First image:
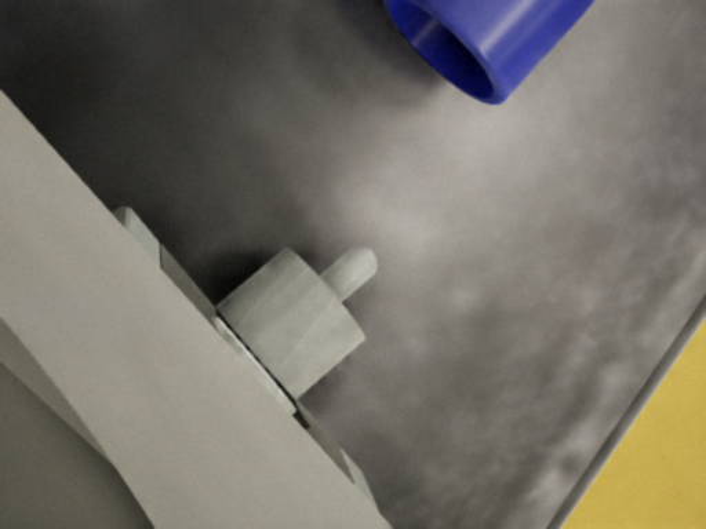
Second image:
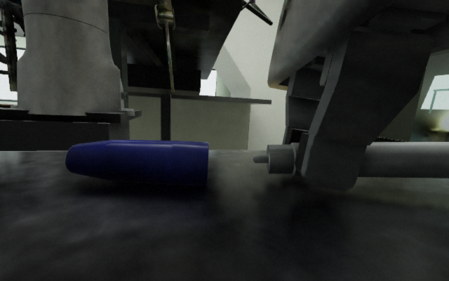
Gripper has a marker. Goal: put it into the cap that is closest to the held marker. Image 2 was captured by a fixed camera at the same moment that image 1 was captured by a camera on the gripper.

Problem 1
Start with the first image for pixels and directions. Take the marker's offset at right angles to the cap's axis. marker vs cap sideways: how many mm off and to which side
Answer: 9.6 mm, right
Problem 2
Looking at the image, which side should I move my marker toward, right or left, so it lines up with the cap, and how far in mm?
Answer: Left, 9.6 mm
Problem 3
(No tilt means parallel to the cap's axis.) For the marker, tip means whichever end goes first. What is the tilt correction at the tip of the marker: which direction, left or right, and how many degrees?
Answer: Left, 8°
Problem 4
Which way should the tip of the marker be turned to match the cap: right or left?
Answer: Left
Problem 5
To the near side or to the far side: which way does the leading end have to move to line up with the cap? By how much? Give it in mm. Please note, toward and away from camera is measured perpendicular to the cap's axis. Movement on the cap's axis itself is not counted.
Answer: 4.0 mm to the near side
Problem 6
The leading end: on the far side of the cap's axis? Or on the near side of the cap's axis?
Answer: far side
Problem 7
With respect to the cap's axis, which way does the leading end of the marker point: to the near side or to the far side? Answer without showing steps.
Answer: far side
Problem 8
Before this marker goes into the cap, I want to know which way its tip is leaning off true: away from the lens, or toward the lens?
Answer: Away from the lens
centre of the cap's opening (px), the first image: [441, 50]
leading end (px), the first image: [372, 252]
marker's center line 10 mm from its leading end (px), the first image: [307, 308]
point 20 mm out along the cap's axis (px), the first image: [319, 184]
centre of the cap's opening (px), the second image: [208, 163]
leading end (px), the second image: [252, 159]
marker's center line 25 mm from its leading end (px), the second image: [306, 159]
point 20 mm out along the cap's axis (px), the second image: [254, 165]
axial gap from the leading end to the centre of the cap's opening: 21.5 mm
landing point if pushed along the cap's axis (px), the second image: [208, 157]
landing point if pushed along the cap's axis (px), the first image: [497, 114]
